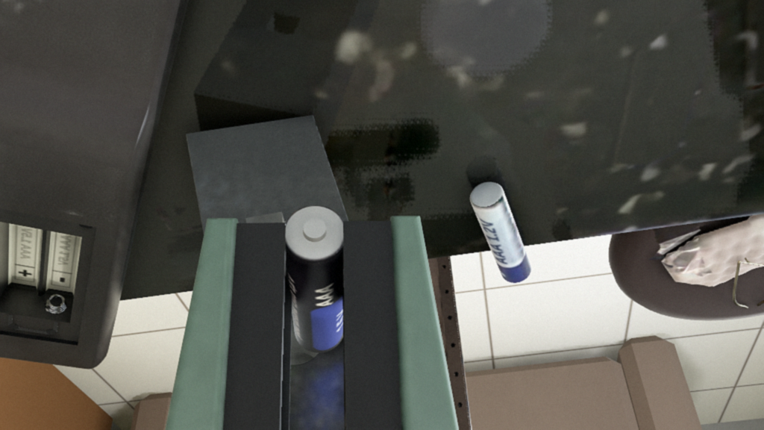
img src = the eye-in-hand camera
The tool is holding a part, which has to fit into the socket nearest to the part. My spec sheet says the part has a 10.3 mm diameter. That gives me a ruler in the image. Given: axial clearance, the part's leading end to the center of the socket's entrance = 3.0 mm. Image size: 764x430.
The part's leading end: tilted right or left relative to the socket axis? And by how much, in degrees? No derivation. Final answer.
1° right
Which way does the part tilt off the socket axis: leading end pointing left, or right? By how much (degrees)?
1° right
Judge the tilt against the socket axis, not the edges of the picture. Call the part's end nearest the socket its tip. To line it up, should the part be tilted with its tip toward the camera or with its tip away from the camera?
Tilt it 10° with its tip toward the camera.
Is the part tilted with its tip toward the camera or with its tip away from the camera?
It's tilted 10° with its tip away from the camera.
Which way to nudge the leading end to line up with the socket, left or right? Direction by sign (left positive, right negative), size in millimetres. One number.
5
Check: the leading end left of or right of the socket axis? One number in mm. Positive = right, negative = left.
5
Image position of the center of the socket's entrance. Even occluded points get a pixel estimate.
[294, 338]
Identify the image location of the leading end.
[319, 330]
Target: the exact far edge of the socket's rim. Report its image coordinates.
[294, 312]
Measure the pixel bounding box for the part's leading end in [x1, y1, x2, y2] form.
[294, 307, 344, 354]
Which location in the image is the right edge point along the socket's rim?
[323, 337]
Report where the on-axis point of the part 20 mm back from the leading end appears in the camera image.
[317, 291]
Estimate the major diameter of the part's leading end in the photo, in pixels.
50
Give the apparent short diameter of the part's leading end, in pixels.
47
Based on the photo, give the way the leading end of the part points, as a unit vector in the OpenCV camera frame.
[-0.06, 0.49, 0.87]
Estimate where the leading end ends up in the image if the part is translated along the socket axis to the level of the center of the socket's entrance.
[319, 337]
